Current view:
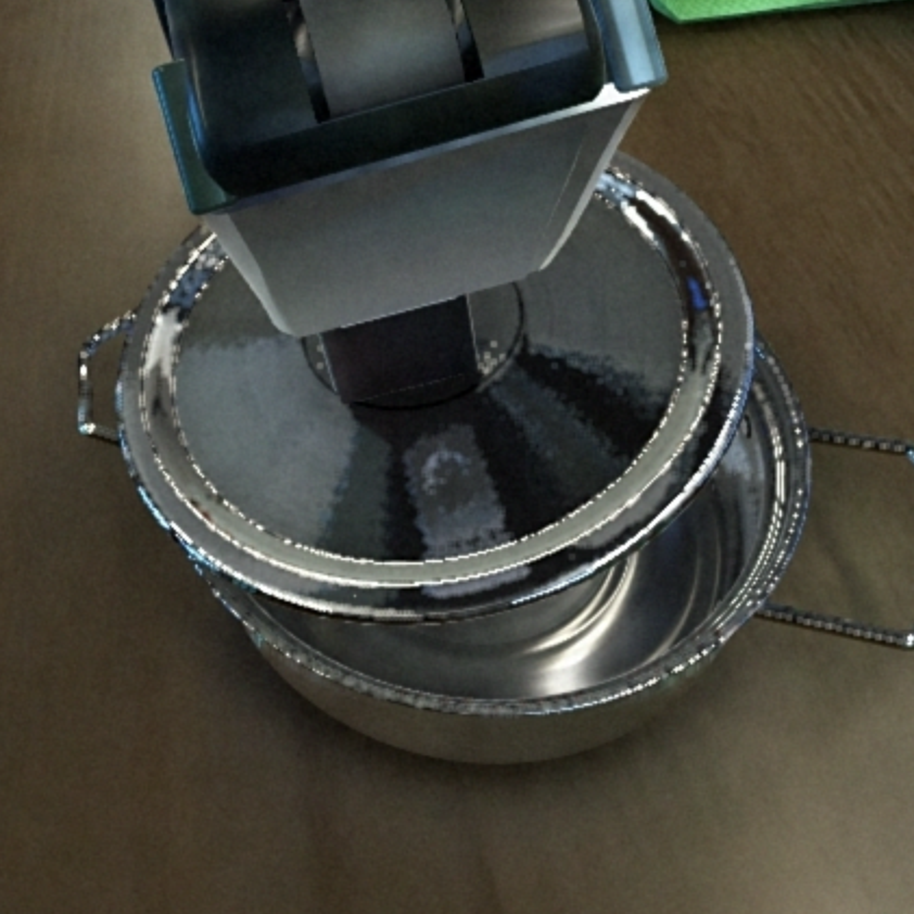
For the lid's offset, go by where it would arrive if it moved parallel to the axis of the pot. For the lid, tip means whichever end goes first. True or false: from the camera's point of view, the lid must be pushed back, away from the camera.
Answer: False
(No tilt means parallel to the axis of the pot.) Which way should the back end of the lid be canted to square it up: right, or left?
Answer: It should be canted right.
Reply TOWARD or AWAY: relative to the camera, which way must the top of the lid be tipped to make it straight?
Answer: AWAY
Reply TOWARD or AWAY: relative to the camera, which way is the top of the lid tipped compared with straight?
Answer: TOWARD
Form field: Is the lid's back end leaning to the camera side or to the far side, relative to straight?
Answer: The back end leans 2.3° to the camera side.
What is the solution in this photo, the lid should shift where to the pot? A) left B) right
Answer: B
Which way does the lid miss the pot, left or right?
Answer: left
